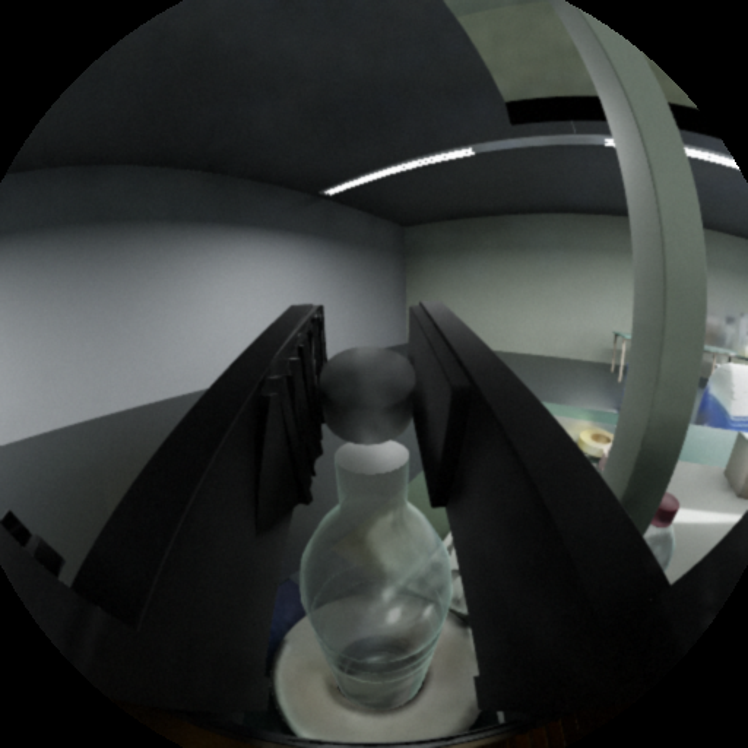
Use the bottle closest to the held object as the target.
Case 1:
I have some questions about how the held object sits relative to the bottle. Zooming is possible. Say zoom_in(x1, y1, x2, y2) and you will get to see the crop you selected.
zoom_in(300, 350, 460, 510)
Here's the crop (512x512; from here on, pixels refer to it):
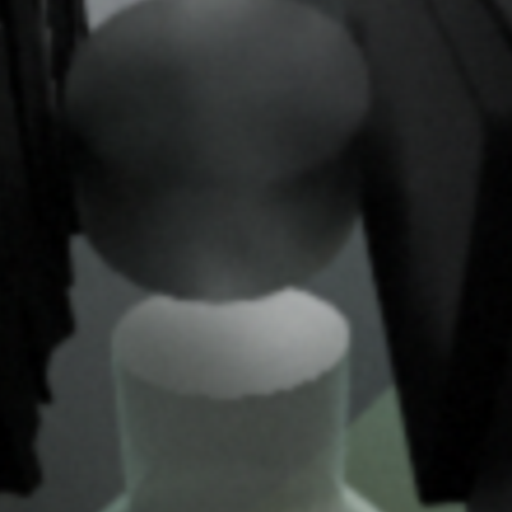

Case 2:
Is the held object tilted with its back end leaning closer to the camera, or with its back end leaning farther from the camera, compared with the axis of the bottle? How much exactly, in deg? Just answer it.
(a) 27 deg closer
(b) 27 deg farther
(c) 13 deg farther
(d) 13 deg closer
a
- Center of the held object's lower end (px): x=218, y=194
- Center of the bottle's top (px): x=230, y=333
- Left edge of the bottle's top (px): x=111, y=335
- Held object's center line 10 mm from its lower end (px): x=216, y=109
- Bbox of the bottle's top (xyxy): [111, 281, 349, 397]
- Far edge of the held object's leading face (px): x=216, y=99
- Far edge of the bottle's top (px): x=228, y=281
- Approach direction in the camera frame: [0.02, 0.97, 0.23]
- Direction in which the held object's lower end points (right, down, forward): [0.00, 0.77, 0.64]
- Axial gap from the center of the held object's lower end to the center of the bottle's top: 13.7 mm
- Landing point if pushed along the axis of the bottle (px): x=223, y=332
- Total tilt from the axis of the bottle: 27 deg
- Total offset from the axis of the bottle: 0.7 mm
